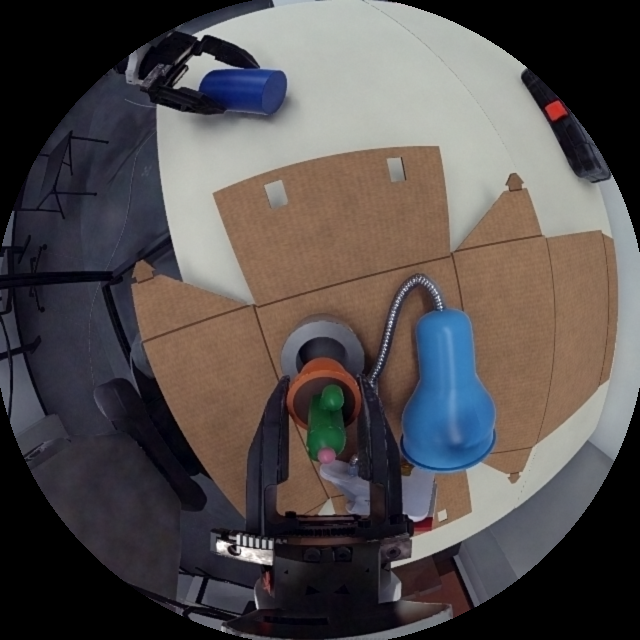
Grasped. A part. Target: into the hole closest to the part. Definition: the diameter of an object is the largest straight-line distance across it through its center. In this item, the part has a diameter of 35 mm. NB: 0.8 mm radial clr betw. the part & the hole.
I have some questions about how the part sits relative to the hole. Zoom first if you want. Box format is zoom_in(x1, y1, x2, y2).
zoom_in(250, 280, 440, 470)
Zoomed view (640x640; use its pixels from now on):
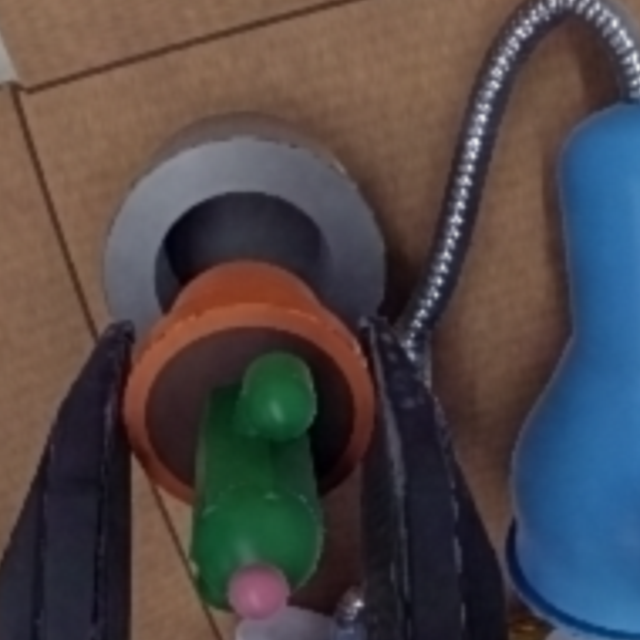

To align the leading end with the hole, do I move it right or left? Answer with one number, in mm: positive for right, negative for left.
0

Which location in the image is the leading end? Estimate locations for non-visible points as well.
x=246, y=334

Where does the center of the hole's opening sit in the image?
x=244, y=279

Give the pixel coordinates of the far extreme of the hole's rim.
x=247, y=360

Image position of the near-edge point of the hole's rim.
x=240, y=190

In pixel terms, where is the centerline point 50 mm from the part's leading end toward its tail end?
x=254, y=513

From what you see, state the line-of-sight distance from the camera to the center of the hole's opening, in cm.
15.3 cm

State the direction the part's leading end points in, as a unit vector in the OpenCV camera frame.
[-0.01, -0.17, 0.99]

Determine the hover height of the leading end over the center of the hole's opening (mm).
24 mm

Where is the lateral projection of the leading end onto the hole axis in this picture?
x=245, y=325

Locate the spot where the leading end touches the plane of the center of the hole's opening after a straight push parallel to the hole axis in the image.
x=244, y=286
